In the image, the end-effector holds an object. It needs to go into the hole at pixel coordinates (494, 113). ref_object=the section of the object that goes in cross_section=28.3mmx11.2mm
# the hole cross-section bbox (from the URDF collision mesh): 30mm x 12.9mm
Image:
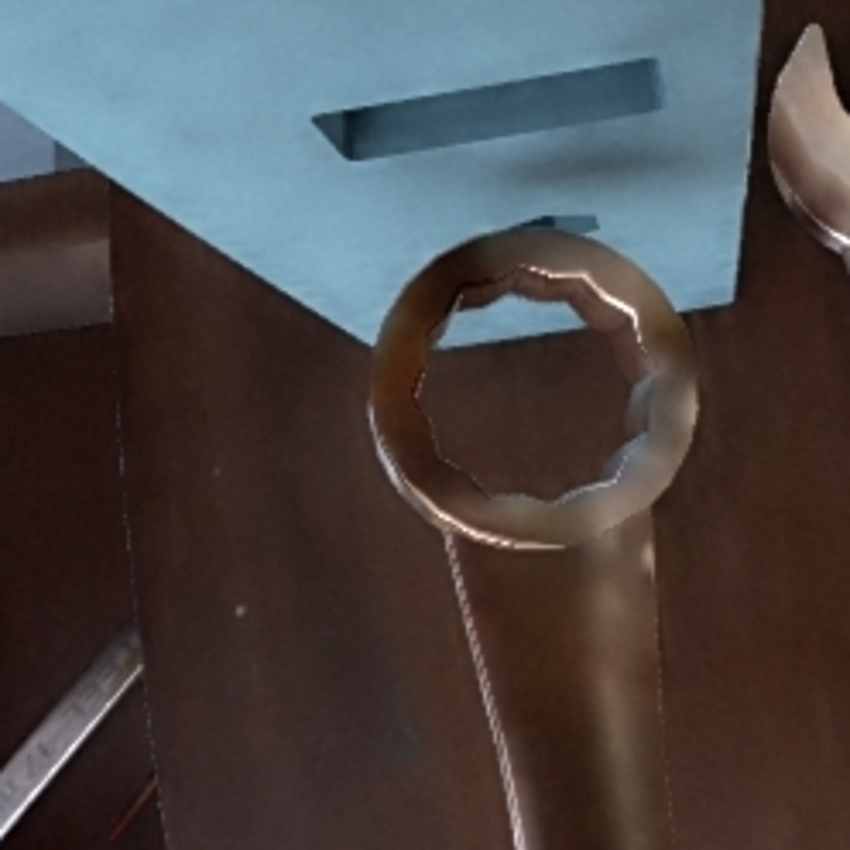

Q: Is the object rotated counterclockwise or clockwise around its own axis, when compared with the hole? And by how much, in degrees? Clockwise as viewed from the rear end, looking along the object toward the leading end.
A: clockwise, 15 deg

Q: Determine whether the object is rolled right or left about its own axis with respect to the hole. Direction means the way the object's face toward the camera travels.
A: right

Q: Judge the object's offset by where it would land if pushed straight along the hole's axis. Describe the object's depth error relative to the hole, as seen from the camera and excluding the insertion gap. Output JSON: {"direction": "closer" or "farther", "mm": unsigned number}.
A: {"direction": "farther", "mm": 14.7}

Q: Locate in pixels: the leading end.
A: (509, 240)

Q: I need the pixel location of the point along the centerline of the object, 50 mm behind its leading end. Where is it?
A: (583, 765)

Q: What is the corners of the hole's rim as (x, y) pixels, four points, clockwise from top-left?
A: (306, 116), (662, 55), (667, 109), (348, 162)

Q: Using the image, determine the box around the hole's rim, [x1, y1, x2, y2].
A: [306, 55, 667, 162]

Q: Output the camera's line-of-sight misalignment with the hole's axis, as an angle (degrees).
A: 69 deg

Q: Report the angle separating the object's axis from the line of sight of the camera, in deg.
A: 75 deg

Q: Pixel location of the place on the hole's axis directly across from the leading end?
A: (505, 196)

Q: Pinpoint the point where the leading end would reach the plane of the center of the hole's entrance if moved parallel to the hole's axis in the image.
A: (499, 166)
